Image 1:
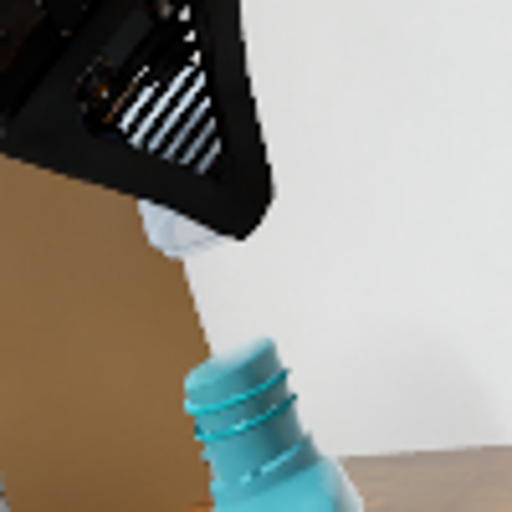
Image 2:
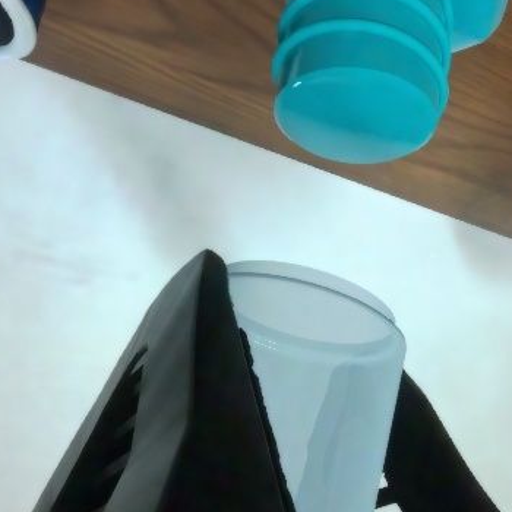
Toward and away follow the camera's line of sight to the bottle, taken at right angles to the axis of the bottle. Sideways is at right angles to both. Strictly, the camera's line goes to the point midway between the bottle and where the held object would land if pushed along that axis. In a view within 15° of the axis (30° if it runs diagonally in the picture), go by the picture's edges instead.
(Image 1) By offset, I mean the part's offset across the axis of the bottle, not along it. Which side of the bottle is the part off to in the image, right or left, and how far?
Right, 6.4 mm
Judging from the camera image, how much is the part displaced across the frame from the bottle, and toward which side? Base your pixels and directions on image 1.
6.4 mm toward the right
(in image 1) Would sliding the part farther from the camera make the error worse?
Yes
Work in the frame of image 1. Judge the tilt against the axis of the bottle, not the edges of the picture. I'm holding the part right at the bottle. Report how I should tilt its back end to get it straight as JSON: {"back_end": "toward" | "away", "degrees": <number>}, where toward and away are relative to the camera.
{"back_end": "away", "degrees": 14.0}
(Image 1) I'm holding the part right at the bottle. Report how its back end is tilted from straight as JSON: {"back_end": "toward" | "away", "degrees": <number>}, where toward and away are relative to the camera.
{"back_end": "toward", "degrees": 14.0}
